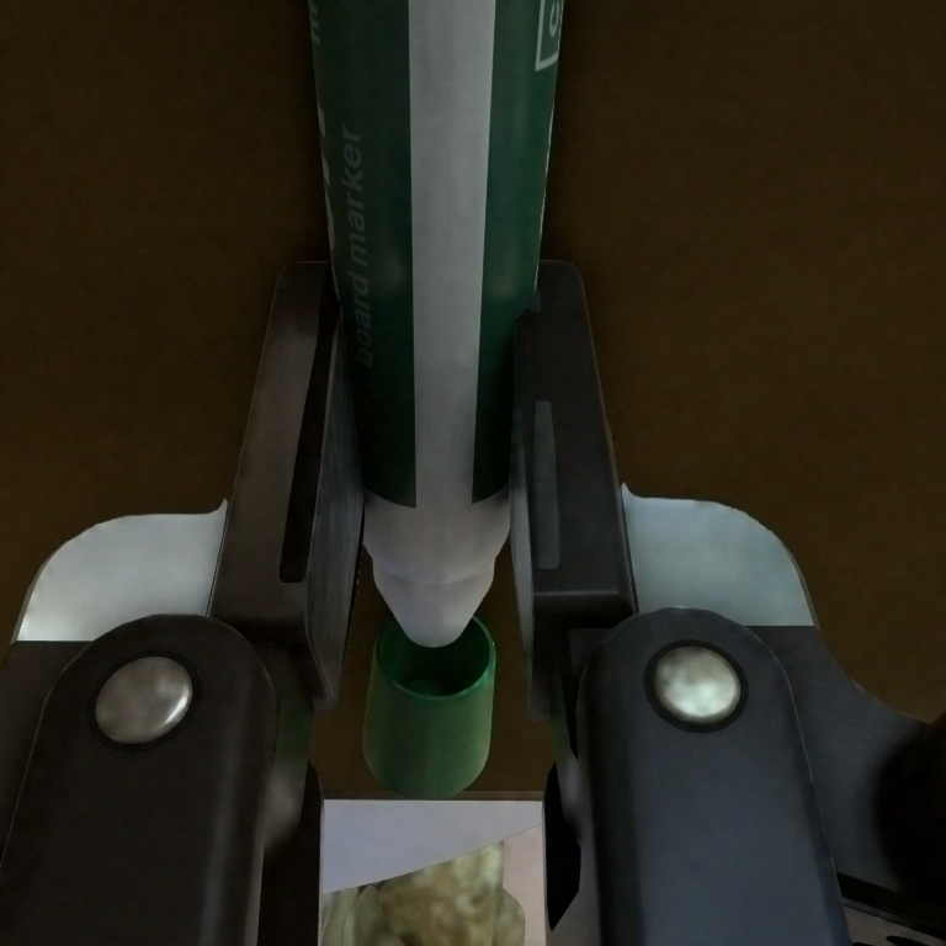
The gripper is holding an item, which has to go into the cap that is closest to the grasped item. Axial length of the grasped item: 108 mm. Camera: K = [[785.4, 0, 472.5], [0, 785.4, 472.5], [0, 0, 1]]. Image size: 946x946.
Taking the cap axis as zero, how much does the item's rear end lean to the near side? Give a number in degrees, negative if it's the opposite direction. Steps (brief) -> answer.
Leading end at (433, 621)
50 mm back along its center line: (436, 258)
If it were straight, that would be at (468, 259)
The difference has a component of 1.1 px to the near side
At about 5.13 px/mm, that's 1.1 / 5.13 = 0.2 mm
Its rear end leans asin(0.2 / 50) = 0° that way
So: 0
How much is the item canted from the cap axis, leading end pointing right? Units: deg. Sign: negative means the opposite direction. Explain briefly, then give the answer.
Leading end at (433, 621)
50 mm back along its center line: (436, 258)
If it were straight, that would be at (468, 259)
The difference has a component of 32.5 px left
At about 11.5 px/mm, that's 32.5 / 11.5 = 2.8 mm
Its rear end leans asin(2.8 / 50) = 3° that way, so its leading end points right
So: 3
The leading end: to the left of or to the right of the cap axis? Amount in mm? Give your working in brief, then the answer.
Leading end at (433, 621), cap at (435, 648)
Gap along the axis ≈ 5.4 mm
Pushed straight in, it lands at (431, 647)
Its miss has a component of 4.5 px left
Scale that way ≈ 7.52 px/mm
Offset = 4.5 / 7.52 = 0.6 mm
So: 0.6 mm left
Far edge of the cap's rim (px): (439, 605)
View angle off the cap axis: 37 deg
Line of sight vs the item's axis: 38 deg
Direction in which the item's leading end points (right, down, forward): [-0.04, 0.76, 0.65]
